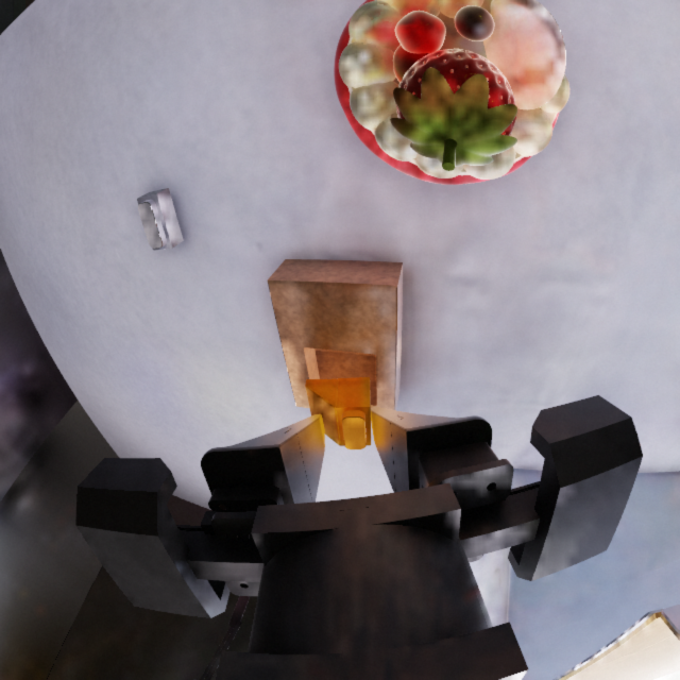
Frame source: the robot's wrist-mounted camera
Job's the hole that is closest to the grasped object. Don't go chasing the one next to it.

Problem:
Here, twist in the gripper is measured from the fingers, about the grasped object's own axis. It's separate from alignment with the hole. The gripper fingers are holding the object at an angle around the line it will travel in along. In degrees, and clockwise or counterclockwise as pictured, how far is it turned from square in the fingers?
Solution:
2 degrees, clockwise
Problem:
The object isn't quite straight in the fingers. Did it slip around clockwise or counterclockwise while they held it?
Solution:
It slipped around clockwise, 2 degrees.
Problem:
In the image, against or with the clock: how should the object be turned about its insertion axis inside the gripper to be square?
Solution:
against the clock
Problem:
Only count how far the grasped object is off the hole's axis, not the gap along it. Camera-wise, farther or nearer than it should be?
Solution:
Farther
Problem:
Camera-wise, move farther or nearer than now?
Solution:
Nearer
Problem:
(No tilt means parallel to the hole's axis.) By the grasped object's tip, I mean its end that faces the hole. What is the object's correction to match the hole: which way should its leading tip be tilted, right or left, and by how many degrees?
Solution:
Right, 11 degrees
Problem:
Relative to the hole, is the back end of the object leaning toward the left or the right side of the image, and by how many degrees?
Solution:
Toward the right side, 11 degrees
